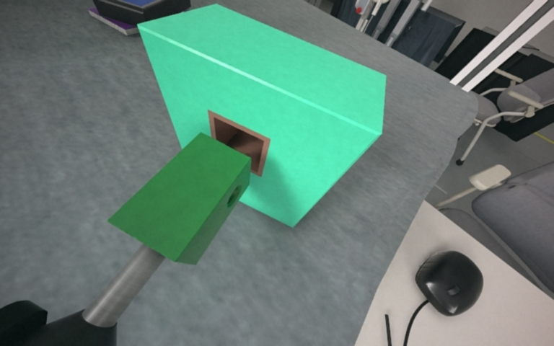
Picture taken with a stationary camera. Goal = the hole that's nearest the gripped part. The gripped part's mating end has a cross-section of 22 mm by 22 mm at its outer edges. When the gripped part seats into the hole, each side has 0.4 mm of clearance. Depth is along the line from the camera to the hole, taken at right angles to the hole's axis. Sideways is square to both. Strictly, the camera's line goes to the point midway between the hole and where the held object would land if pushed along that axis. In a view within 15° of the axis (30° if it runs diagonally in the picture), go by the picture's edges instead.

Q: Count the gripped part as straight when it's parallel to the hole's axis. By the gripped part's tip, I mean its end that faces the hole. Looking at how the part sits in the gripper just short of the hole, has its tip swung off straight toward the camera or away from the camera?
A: Its tip has swung 5° toward the camera.

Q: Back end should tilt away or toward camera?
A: toward

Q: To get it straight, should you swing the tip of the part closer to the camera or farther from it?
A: farther
